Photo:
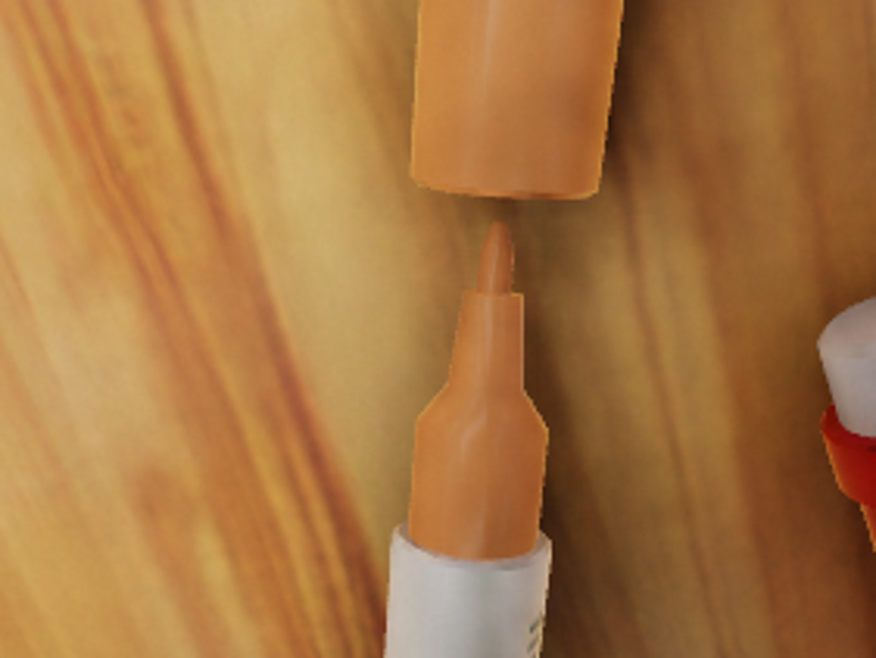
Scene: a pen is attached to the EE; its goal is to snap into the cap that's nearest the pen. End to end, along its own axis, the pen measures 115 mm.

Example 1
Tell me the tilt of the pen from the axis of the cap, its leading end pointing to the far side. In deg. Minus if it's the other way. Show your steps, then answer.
Leading end at (499, 222)
30 mm back along its center line: (466, 602)
If it were straight, that would be at (465, 583)
The difference has a component of 20.0 px to the near side
At about 6.33 px/mm, that's 20.0 / 6.33 = 3.2 mm
Its rear end leans asin(3.2 / 30) = 6° that way, so its leading end points to the far side
Answer: 6
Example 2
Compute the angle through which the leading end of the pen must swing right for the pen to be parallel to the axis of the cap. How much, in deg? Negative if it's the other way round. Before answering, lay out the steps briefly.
Leading end at (499, 222)
30 mm back along its center line: (466, 602)
If it were straight, that would be at (465, 583)
The difference has a component of 2.3 px right
At about 12.0 px/mm, that's 2.3 / 12.0 = 0.2 mm
Its rear end leans asin(0.2 / 30) = 0° that way
Answer: 0
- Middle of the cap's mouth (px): (503, 190)
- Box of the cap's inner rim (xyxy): [424, 182, 583, 198]
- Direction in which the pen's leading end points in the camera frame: [0.06, -0.96, -0.27]
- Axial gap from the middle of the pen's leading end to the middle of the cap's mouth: 2.4 mm
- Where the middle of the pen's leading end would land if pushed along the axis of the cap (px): (502, 187)
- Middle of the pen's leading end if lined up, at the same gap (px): (499, 226)
